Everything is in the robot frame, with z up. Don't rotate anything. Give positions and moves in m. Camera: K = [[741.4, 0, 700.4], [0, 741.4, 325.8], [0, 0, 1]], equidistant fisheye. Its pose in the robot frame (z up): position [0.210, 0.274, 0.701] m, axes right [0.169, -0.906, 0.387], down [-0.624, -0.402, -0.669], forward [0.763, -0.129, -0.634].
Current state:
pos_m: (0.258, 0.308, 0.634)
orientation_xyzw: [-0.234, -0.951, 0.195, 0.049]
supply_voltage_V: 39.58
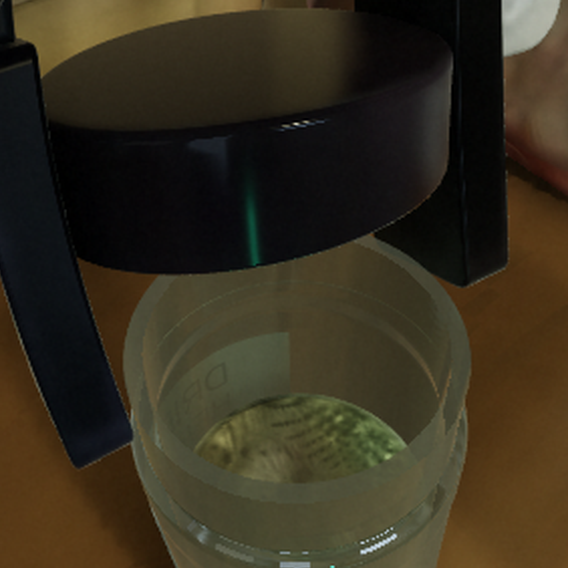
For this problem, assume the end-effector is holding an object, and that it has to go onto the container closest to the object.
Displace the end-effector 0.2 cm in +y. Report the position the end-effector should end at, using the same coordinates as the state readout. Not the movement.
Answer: (0.258, 0.310, 0.634)
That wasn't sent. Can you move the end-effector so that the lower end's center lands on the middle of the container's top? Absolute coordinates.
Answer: (0.251, 0.296, 0.621)
